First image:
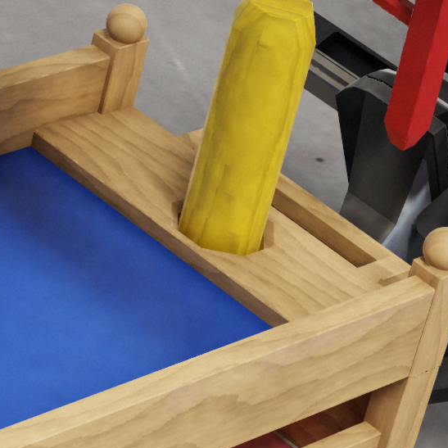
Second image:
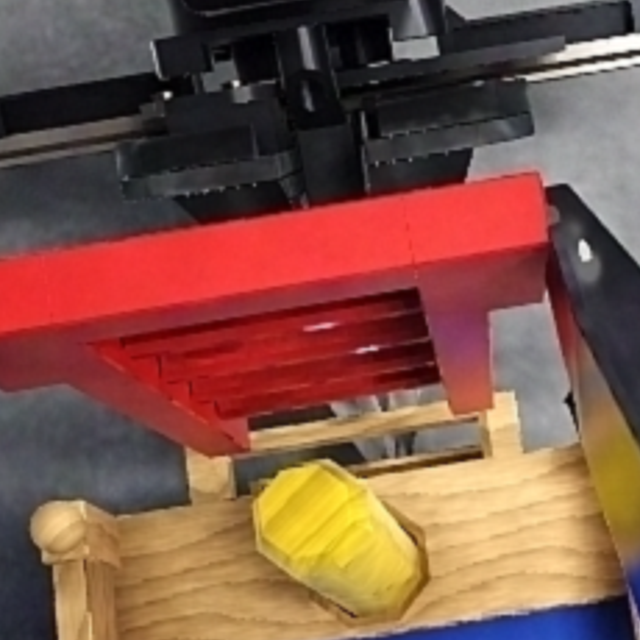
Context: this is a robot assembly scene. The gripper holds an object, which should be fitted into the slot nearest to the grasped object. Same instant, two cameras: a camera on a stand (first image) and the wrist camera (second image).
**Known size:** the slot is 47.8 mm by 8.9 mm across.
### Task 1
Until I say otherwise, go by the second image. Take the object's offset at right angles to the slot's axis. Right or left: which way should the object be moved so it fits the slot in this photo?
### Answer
left

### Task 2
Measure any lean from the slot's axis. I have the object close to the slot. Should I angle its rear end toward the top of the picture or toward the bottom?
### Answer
Top

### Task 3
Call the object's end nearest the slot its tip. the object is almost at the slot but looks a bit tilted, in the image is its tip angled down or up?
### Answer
its tip is angled up.

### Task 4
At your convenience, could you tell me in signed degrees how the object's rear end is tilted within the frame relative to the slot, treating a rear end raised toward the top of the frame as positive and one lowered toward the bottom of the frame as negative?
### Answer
-6°

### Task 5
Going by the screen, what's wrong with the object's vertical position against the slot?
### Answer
It's low

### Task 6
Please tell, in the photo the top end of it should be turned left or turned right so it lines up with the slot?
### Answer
left
